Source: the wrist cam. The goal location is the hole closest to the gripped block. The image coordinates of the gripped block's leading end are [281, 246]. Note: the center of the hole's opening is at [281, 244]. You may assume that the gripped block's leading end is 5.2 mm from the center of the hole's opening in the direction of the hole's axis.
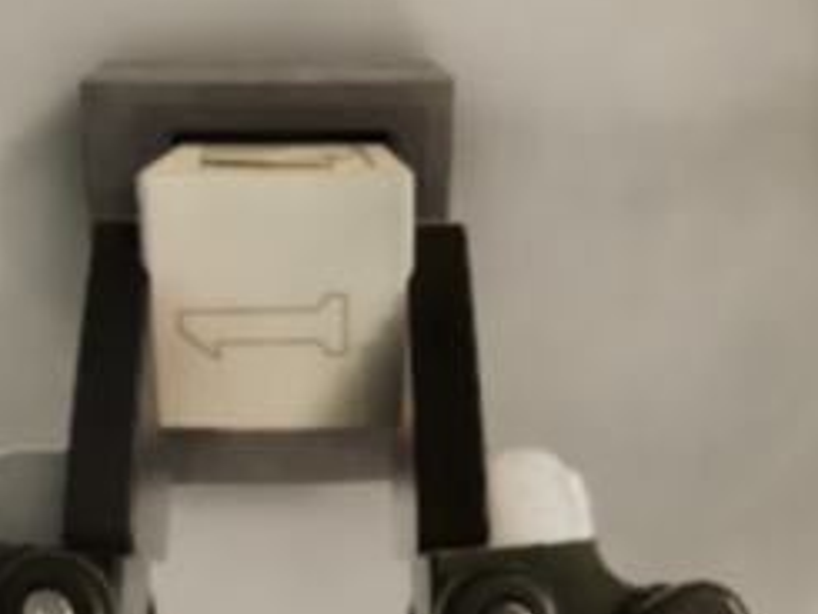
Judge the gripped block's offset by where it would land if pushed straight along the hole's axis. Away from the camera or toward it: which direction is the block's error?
Toward the camera.
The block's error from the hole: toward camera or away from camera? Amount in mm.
Toward camera, 1.7 mm.
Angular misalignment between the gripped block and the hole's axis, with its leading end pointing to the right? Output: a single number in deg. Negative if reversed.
+1
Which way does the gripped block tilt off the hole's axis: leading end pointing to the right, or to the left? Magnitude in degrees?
1 deg right
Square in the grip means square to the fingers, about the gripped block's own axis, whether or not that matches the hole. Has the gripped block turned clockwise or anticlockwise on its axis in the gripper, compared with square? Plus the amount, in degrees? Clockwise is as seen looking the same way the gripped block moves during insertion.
1 deg anticlockwise
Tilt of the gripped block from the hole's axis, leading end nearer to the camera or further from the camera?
Further
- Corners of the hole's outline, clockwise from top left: [160, 130], [399, 129], [392, 342], [173, 345]
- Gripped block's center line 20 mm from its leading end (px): [279, 284]
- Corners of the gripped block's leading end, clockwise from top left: [177, 144], [383, 142], [383, 340], [185, 342]
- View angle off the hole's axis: 22 deg
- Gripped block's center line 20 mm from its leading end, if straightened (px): [283, 307]
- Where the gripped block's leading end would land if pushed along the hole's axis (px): [281, 233]
